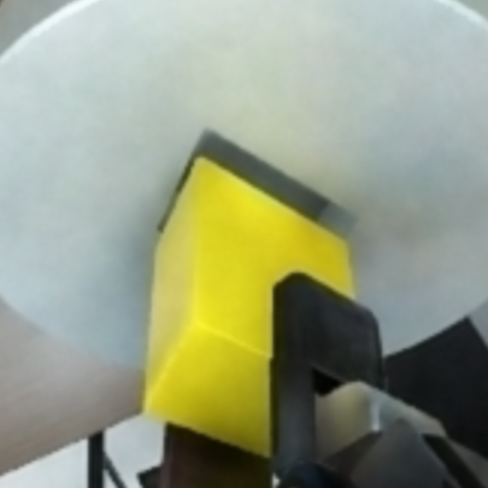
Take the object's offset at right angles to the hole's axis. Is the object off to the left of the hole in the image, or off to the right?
It's off to the left.
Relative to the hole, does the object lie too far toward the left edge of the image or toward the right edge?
It lies too far toward the left edge.
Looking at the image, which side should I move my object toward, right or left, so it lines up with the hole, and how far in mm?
Right, 2 mm
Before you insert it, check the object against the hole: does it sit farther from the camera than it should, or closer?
Farther
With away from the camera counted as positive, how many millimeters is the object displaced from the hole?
4 mm
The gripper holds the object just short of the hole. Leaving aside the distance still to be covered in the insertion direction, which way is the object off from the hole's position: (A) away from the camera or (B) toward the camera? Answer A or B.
A
